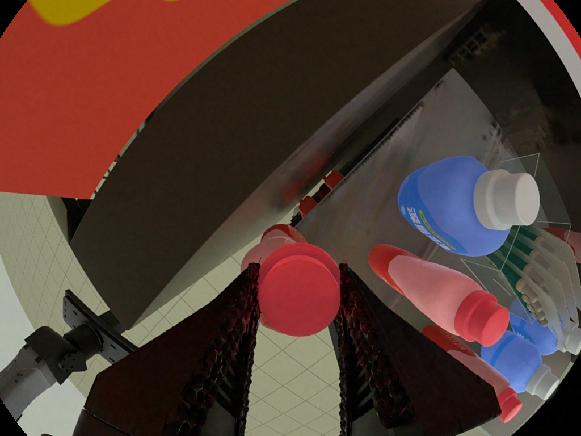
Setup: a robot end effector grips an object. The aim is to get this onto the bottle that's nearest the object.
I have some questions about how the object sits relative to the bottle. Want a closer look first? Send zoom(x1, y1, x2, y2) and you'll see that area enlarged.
zoom(200, 150, 420, 370)
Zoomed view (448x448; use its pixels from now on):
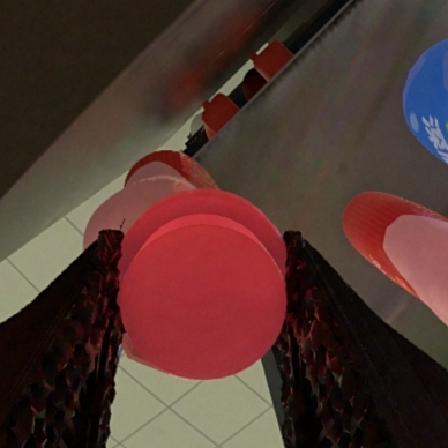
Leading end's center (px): [202, 270]
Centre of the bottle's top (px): [169, 323]
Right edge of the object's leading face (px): [285, 274]
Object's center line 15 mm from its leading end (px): [203, 288]
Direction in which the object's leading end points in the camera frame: [0.03, 0.05, 1.00]
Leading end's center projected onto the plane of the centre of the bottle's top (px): [201, 254]
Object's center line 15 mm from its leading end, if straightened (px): [203, 295]
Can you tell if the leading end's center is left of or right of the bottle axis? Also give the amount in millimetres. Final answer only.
7.1 mm right
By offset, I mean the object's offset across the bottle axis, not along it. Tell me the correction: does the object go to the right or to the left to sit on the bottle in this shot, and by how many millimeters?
To the left, 7.1 millimeters
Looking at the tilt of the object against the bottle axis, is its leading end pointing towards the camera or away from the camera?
Away
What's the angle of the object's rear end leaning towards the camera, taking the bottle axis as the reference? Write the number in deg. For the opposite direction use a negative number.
5
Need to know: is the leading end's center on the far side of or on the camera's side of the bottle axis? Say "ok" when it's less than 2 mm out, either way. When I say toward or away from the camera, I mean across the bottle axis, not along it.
Camera's side
